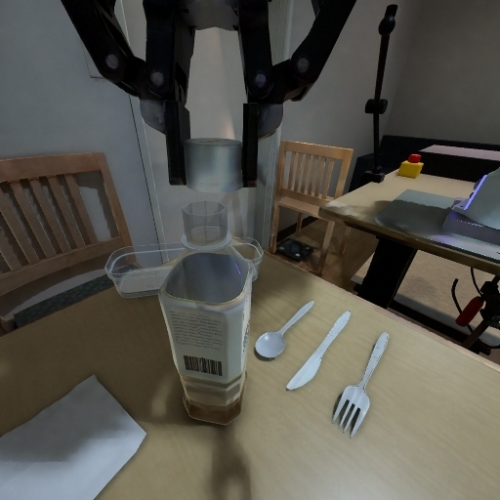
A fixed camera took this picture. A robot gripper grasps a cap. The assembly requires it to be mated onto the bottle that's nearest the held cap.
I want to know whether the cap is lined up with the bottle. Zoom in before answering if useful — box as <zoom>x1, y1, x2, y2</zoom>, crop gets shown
<zoom>150, 130, 260, 240</zoom>
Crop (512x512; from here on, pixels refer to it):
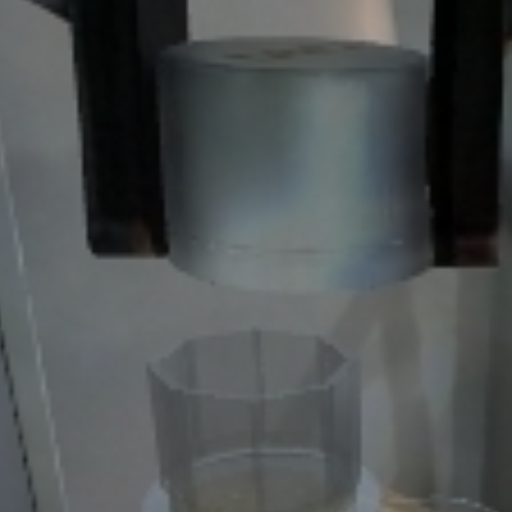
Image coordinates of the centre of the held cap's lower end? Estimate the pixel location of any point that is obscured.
[307, 250]
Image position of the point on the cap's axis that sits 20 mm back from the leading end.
[300, 68]
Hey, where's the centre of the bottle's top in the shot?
[255, 359]
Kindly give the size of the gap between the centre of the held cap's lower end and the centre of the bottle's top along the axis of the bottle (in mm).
15.0 mm
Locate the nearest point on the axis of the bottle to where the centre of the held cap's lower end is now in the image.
[246, 242]
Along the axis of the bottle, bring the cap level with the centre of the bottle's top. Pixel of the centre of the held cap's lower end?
[312, 369]
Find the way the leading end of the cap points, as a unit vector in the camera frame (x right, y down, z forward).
[-0.04, 0.85, 0.53]
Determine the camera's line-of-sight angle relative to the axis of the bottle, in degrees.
69 degrees
